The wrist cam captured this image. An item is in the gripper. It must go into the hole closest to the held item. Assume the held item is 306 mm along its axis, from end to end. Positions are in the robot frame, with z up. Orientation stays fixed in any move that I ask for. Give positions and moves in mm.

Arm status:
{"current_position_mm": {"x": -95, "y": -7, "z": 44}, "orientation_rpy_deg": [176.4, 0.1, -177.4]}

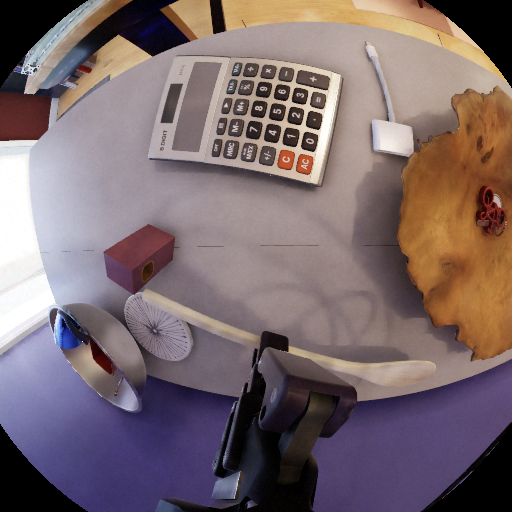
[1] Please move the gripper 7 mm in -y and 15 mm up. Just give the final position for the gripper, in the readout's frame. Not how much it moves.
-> {"x": -95, "y": -14, "z": 59}
